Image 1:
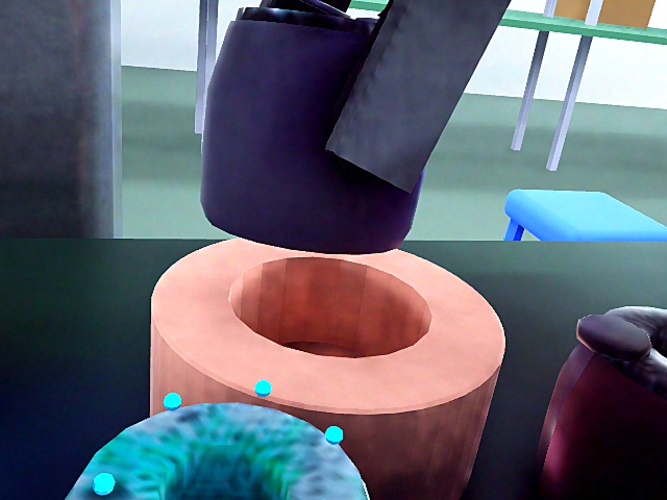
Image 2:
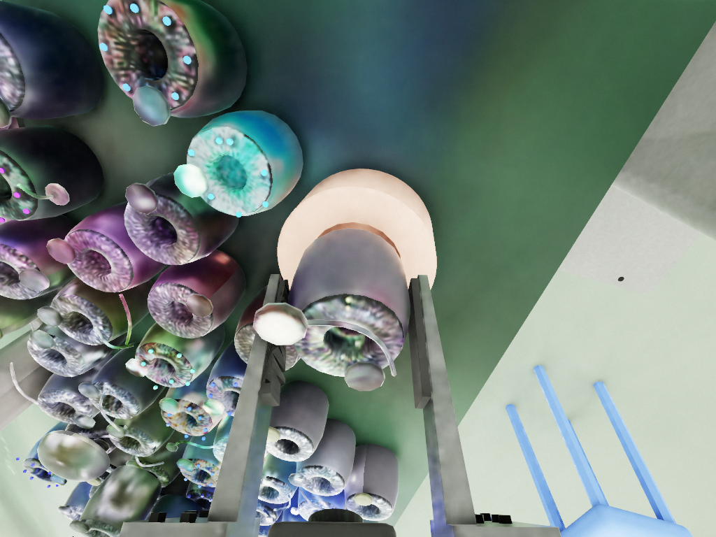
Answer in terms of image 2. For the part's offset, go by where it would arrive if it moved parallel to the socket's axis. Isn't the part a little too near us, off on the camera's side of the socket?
Yes

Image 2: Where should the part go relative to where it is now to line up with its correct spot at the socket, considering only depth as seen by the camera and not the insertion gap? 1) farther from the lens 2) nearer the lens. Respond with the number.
1

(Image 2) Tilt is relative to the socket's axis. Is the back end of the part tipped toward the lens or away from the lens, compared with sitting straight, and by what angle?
Away from the lens, 3°

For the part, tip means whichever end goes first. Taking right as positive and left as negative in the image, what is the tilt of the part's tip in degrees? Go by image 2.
-8°

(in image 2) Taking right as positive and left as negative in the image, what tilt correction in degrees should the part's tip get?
8°

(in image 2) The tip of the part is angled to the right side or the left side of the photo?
It is angled to the left side.
